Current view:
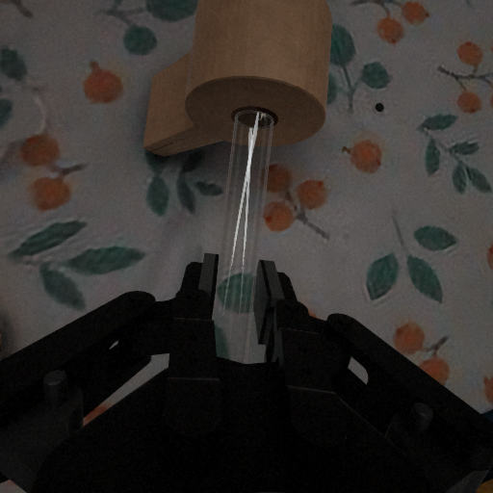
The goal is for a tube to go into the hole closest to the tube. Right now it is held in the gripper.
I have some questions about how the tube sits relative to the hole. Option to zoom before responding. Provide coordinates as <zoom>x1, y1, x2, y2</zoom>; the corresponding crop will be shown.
<zoom>150, 80, 350, 280</zoom>
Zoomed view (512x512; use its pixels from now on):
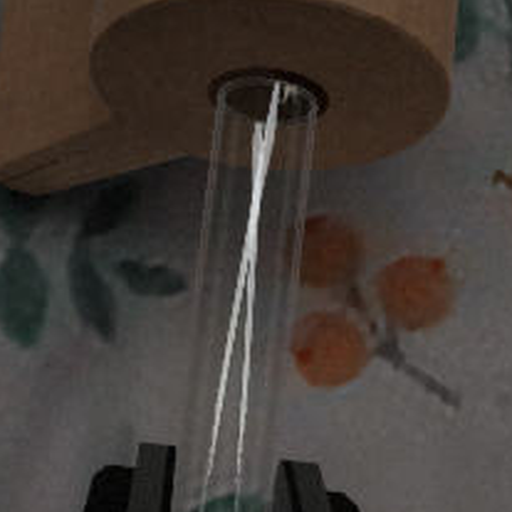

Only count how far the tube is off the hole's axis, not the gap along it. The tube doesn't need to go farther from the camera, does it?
Yes, it does.
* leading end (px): (267,100)
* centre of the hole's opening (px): (268,98)
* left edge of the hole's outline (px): (207,92)
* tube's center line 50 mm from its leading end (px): (238,350)
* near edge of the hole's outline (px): (271,67)
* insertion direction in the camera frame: [0.09, -0.99, 0.13]
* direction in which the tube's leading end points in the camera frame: [0.11, -0.99, 0.11]
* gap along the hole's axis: 1 mm
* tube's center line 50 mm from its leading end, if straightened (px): (243,349)
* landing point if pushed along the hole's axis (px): (268,94)
